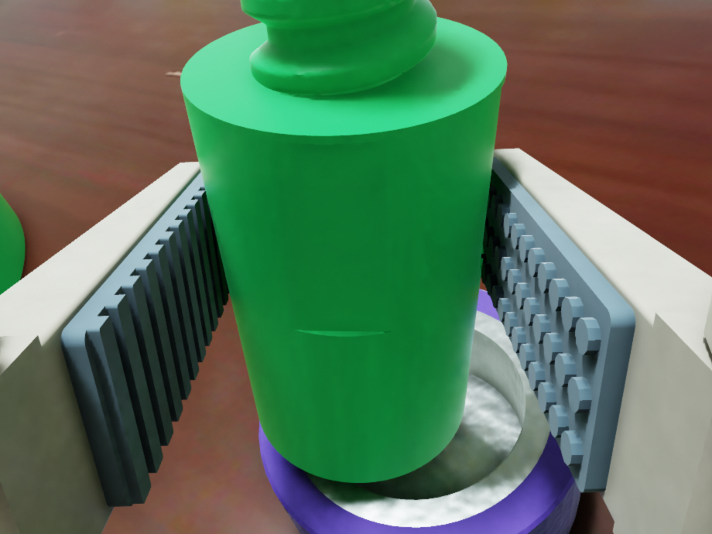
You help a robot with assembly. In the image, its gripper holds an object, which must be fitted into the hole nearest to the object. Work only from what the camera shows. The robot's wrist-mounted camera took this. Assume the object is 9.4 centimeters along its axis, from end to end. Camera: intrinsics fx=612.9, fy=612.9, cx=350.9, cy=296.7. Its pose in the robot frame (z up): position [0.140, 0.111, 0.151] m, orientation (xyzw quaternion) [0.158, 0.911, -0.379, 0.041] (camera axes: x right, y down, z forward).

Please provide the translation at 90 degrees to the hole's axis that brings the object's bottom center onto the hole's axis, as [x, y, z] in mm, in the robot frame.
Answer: [-10.4, 2.3, 0.0]
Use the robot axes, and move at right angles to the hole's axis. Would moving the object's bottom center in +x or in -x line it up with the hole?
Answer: -x
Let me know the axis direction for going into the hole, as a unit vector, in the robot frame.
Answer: [0.00, 0.00, -1.00]
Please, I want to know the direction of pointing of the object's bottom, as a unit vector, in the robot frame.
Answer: [0.17, 0.04, -0.99]
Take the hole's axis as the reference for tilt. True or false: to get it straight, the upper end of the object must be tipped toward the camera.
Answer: True
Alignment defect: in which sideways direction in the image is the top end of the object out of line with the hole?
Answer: Right
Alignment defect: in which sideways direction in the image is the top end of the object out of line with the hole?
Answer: Right
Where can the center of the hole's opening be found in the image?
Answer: (415, 398)
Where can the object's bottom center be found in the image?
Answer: (360, 390)
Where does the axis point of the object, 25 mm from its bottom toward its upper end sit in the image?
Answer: (355, 299)
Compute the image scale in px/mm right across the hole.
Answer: 4.8
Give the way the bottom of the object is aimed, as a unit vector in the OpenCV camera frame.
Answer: [0.04, 0.75, 0.66]
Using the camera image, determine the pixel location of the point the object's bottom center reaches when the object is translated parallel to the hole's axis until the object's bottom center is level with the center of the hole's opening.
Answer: (365, 406)
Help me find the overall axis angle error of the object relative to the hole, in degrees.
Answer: 10
